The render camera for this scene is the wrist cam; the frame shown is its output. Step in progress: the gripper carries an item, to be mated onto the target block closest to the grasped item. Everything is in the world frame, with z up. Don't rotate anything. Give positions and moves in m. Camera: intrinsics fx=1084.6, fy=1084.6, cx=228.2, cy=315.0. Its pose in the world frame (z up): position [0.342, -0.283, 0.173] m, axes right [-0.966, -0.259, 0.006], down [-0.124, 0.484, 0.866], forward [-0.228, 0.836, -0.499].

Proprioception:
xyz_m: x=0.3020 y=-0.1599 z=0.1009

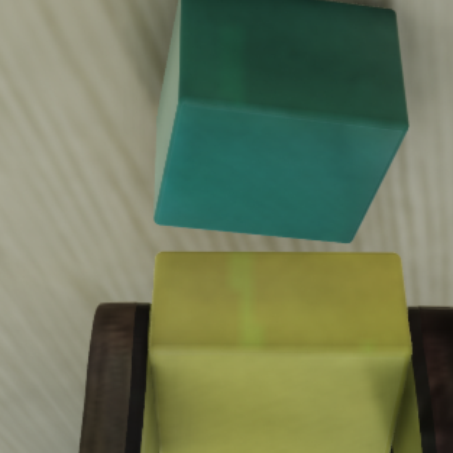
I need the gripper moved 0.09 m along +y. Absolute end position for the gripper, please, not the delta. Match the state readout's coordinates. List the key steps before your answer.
Now at x=0.3020 y=-0.1599 z=0.1009
Move by x=0.0000 y=0.0900 z=0.0000
x: 0.3020 + 0.0000 = 0.3020
y: -0.1599 + 0.0900 = -0.0699
z: 0.1009 + 0.0000 = 0.1009
Answer: x=0.3020 y=-0.0699 z=0.1009
